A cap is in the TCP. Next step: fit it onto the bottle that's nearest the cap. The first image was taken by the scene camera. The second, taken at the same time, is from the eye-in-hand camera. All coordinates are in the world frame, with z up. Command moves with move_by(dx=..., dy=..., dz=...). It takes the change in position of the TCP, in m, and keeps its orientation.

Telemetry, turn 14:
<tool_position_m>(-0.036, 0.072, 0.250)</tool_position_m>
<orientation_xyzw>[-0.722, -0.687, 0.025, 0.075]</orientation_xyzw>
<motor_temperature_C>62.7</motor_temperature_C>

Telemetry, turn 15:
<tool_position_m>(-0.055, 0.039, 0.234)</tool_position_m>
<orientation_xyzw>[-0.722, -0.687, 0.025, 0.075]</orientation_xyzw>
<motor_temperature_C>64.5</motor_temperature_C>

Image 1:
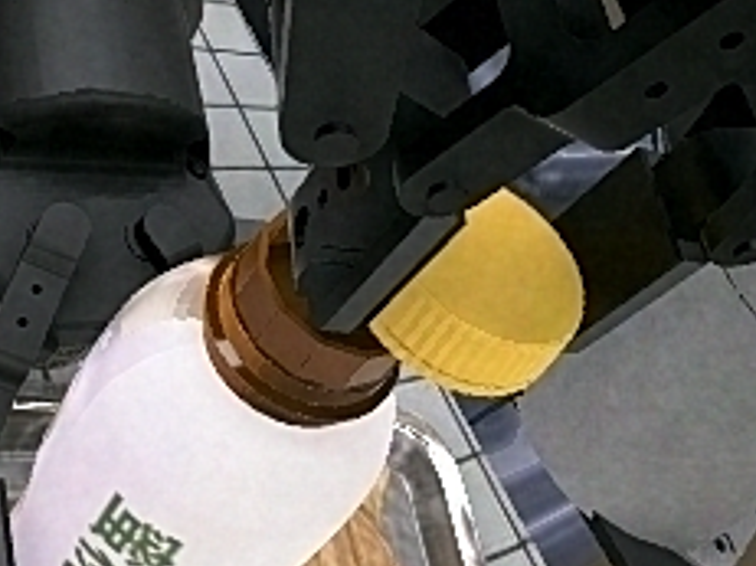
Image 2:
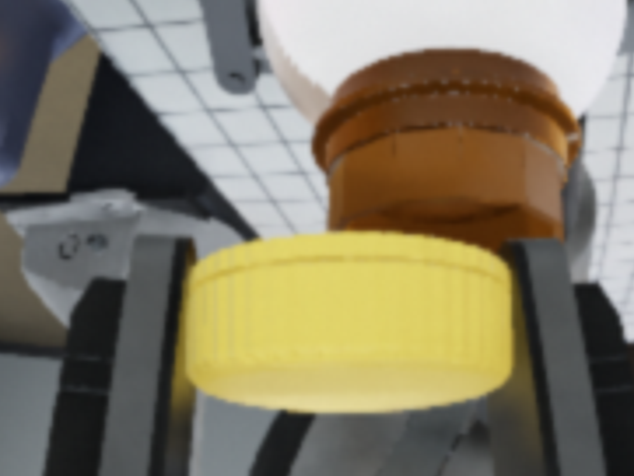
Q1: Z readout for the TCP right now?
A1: 0.234
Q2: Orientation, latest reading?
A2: [-0.722, -0.687, 0.025, 0.075]
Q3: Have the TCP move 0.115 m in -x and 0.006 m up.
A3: move_by(dx=-0.115, dy=0.000, dz=0.006)
